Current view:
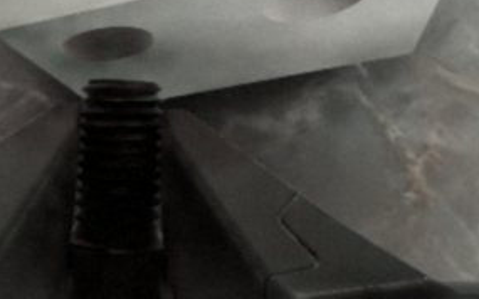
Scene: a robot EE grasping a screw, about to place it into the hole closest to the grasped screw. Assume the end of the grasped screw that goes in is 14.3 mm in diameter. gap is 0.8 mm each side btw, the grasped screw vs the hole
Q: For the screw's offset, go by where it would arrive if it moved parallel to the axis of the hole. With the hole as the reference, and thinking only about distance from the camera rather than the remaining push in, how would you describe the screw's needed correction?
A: Closer to the camera
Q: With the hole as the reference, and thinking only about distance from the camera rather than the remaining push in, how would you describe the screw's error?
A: Further from the camera than the target
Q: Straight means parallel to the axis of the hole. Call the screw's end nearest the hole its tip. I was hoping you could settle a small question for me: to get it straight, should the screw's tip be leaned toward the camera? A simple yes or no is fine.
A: No
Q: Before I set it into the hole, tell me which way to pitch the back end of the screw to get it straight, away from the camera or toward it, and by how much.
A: Toward the camera by 13°
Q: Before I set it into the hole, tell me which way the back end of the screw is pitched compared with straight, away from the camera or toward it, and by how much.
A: Away from the camera by 13°
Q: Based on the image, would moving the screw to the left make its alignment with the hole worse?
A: No
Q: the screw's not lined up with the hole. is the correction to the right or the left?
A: to the left
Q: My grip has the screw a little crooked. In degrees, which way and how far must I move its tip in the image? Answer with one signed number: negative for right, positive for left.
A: 10°
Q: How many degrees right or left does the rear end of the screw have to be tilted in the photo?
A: 10° right.
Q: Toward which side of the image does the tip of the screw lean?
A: Right
